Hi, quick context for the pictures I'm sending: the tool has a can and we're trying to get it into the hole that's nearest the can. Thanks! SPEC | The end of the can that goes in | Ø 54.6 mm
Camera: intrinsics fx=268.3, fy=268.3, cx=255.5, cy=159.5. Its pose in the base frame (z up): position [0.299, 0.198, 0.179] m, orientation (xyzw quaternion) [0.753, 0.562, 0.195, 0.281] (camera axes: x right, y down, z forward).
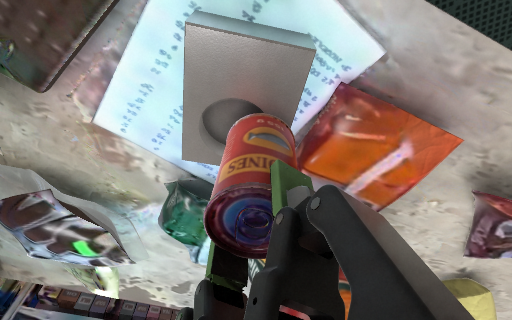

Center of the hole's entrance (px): (234, 131)
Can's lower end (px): (260, 145)
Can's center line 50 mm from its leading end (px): (257, 184)
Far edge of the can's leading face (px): (257, 172)
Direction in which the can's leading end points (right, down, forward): [0.06, -0.54, 0.84]
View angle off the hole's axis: 34°
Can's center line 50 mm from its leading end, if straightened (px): (259, 191)
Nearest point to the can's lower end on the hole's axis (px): (234, 133)
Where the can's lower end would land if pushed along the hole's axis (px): (260, 142)

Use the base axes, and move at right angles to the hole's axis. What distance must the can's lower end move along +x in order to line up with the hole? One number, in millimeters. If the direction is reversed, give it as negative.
-16.3

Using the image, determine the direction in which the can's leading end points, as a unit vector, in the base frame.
[0.13, 0.00, -0.99]

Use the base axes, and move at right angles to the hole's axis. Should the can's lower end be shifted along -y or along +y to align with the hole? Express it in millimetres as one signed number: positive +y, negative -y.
-16.5

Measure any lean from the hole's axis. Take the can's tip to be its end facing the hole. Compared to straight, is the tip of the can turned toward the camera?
No

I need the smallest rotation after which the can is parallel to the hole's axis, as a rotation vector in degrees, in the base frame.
[0, 7, 0]

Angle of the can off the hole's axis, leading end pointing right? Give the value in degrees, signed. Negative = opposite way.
3

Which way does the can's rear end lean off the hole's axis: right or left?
Left

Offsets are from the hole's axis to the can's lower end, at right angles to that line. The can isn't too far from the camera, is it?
Yes, it is.

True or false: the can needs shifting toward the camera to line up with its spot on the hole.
True
